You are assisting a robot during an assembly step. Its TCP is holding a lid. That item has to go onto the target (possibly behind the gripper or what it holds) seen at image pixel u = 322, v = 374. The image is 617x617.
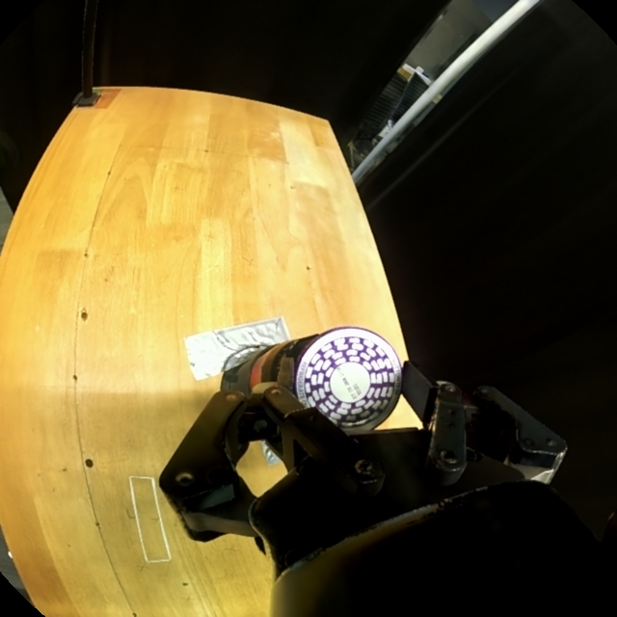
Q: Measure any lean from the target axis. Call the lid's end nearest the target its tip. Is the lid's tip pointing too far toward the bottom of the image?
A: No

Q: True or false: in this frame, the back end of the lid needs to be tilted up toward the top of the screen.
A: True

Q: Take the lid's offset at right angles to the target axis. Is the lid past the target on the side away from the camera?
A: No

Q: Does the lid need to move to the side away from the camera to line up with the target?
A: Yes

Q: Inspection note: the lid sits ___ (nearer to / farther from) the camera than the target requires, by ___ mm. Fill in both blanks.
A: Nearer to, 3.2 mm

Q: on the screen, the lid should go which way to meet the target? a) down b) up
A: b

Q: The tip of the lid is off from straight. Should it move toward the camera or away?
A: toward
